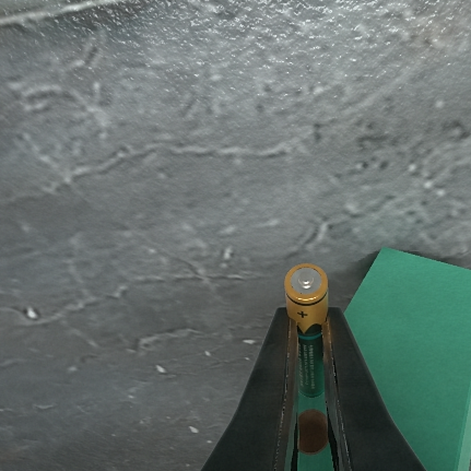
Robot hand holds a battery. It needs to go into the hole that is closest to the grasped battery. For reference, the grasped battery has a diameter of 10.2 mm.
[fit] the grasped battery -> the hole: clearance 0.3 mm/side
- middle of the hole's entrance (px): (311, 430)
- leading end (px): (311, 379)
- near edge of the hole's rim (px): (315, 452)
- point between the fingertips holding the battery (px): (308, 331)
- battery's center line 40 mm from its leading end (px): (306, 289)
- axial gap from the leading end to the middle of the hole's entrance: 15.7 mm
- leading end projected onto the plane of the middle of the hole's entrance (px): (318, 414)
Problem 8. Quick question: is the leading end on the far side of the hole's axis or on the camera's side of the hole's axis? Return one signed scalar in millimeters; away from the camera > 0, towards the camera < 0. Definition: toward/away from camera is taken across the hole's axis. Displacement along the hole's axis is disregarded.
+3.6
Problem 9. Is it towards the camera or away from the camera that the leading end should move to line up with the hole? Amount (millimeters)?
towards, 3.6 mm
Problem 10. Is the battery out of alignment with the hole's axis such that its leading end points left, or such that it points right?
left
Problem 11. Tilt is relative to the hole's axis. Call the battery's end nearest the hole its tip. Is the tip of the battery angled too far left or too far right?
Too far left
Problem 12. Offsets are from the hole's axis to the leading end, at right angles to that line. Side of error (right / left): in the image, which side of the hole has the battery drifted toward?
Right
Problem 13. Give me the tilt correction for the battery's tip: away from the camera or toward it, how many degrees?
Toward the camera, 10°
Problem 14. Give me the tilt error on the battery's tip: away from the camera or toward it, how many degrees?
Away from the camera, 10°
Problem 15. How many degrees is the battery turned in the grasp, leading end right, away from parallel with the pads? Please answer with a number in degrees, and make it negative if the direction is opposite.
+1
